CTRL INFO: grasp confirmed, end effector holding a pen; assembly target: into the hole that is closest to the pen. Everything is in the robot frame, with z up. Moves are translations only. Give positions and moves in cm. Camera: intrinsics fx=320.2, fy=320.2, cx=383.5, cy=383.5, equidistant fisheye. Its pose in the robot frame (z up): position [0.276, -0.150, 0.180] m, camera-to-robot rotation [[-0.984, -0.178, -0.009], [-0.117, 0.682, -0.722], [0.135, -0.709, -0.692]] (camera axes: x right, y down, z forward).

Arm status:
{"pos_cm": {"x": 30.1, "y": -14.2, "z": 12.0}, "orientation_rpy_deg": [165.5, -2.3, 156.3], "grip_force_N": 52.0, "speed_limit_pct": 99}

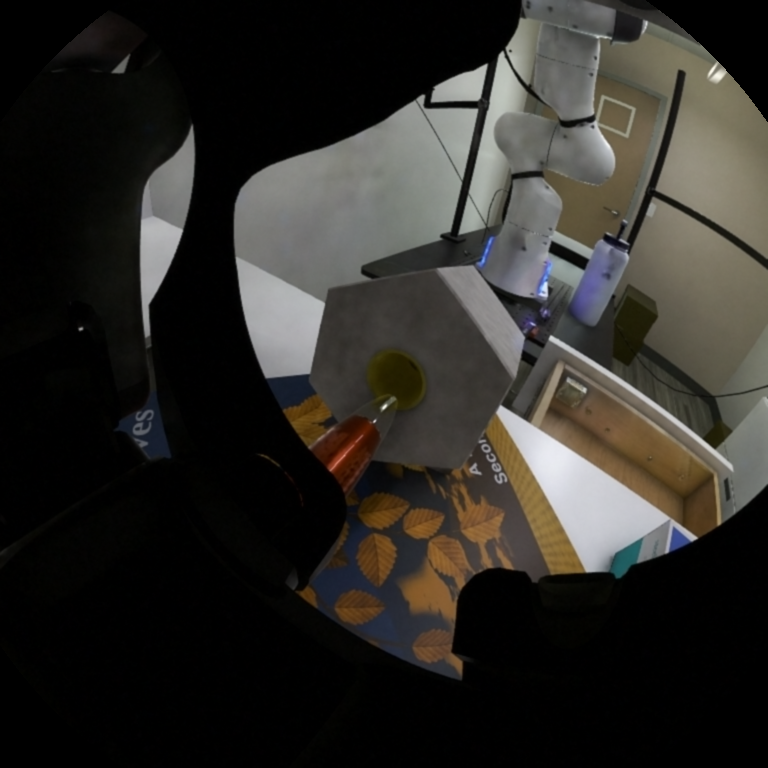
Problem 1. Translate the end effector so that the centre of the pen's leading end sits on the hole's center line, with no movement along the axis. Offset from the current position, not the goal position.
{"x": 0.0, "y": -0.2, "z": 0.5}
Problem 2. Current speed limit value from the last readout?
99%
